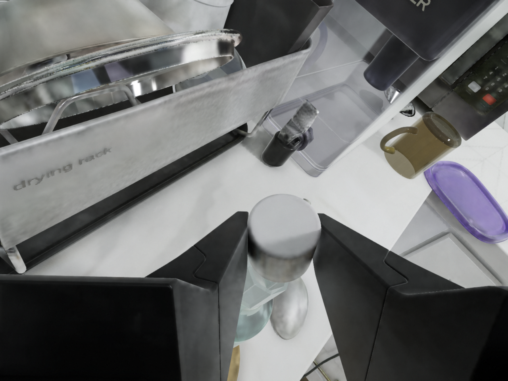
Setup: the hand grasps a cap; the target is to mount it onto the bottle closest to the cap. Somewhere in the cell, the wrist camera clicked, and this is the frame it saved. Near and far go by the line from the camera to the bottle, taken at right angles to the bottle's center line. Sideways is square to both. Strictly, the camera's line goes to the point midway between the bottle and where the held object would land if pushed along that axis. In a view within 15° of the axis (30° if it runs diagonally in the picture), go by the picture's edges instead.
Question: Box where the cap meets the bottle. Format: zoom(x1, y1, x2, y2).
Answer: zoom(230, 190, 380, 340)
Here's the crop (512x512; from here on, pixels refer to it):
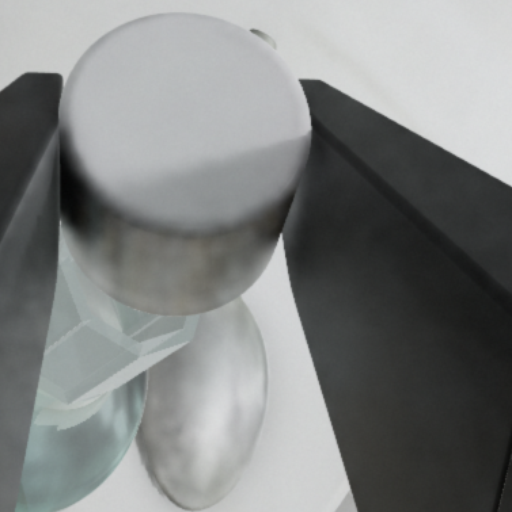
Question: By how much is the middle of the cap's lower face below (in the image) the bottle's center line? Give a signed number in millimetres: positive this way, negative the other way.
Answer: -3
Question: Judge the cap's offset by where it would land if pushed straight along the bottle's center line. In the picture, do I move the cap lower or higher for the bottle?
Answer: Move it lower in the picture.
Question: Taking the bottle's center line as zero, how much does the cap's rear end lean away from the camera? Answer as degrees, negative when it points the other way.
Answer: -22
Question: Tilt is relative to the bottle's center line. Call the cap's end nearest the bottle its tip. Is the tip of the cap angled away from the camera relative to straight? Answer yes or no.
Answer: yes
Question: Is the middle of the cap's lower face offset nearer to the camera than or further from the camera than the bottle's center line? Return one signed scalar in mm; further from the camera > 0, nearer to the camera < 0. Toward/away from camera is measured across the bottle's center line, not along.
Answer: 3
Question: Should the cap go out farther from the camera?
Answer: No
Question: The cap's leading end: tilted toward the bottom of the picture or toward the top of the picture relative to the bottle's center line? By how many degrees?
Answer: Down, 15°
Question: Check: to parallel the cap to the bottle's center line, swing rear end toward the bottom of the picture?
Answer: Yes
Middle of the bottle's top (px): (135, 272)
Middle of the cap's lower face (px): (169, 208)
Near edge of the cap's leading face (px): (92, 285)
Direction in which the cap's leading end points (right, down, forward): [0.00, 0.57, 0.82]
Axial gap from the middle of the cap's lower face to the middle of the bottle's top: 7 mm
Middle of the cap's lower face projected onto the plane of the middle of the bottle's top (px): (139, 234)
